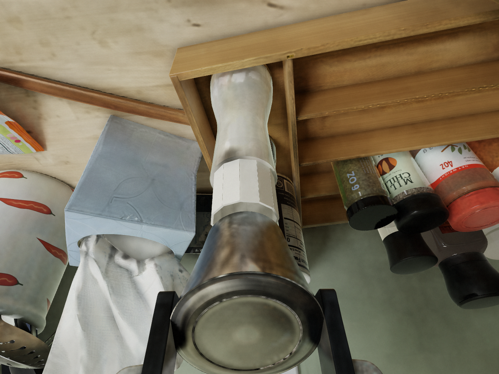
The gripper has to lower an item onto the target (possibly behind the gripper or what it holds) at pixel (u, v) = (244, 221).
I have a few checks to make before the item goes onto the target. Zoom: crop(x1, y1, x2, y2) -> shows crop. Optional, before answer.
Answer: crop(130, 134, 370, 374)
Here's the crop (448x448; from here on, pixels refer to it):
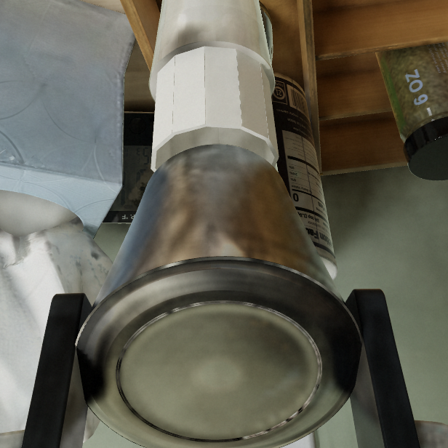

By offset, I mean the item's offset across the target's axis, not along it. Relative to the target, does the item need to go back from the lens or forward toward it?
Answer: Forward toward the lens, 8.1 mm.

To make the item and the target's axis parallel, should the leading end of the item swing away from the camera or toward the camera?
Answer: toward

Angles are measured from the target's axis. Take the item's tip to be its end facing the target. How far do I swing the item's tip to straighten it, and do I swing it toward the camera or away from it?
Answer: 25°, toward the camera

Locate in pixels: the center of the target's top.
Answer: (214, 162)

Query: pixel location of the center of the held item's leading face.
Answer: (215, 206)

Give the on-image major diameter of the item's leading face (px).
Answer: 145 px

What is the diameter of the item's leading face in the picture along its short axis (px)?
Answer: 120 px

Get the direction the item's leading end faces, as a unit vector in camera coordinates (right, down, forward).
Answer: [-0.03, -0.42, 0.91]

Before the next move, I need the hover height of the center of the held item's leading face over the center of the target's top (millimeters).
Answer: 11.9 mm

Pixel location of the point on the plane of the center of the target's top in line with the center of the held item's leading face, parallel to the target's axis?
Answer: (214, 175)

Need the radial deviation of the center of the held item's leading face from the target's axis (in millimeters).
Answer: 8.1 mm
